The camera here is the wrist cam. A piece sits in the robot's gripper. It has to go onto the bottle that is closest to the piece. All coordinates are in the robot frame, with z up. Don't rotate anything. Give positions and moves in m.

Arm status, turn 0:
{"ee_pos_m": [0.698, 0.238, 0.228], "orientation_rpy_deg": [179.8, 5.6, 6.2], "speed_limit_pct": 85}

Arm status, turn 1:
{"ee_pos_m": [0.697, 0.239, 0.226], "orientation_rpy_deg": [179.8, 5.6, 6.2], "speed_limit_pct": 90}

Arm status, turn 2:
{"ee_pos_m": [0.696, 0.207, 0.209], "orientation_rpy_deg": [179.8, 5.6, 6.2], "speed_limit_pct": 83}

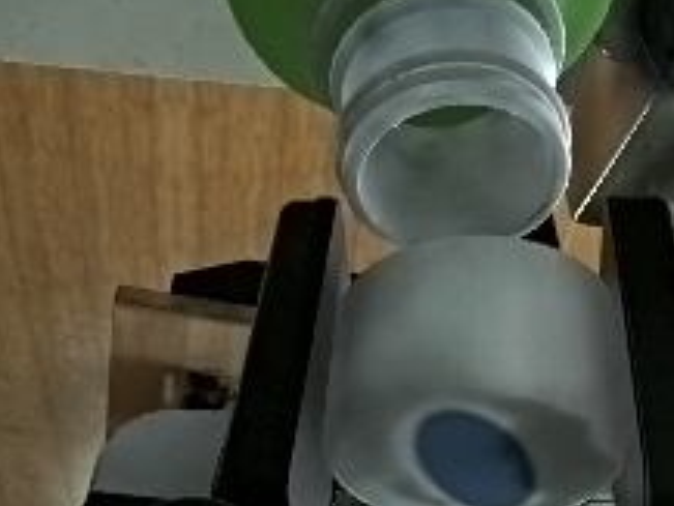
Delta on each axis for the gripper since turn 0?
[-0.002, -0.031, -0.019]
